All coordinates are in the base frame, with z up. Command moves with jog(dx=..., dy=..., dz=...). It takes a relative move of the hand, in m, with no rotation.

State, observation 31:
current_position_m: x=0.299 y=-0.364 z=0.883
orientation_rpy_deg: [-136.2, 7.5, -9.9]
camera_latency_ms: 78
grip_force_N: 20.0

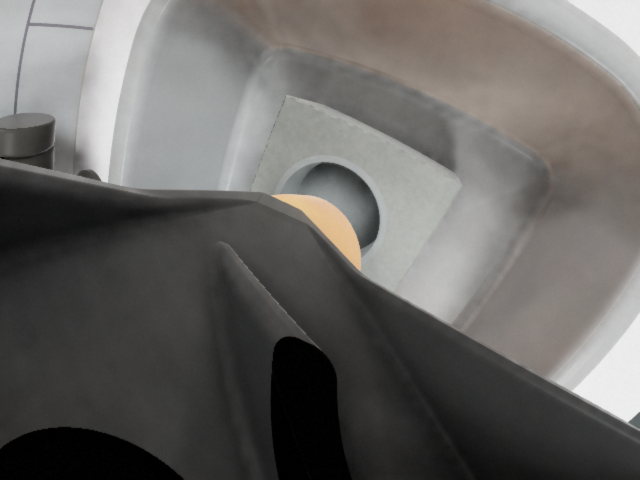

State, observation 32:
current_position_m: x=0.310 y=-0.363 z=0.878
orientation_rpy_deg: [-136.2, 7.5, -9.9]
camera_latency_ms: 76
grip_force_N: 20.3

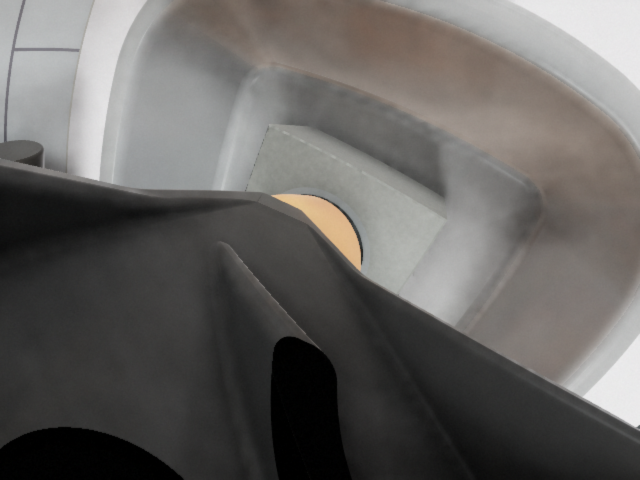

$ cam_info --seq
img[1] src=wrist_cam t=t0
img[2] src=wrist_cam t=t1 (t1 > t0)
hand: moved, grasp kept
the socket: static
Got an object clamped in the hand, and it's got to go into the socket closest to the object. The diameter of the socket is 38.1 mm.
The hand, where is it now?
x=0.310 y=-0.363 z=0.878
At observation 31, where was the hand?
x=0.299 y=-0.364 z=0.883
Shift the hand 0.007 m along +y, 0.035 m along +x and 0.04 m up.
jog(dx=0.035, dy=0.007, dz=0.040)
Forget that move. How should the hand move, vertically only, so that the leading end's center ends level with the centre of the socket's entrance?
jog(dx=0.000, dy=0.000, dz=-0.013)
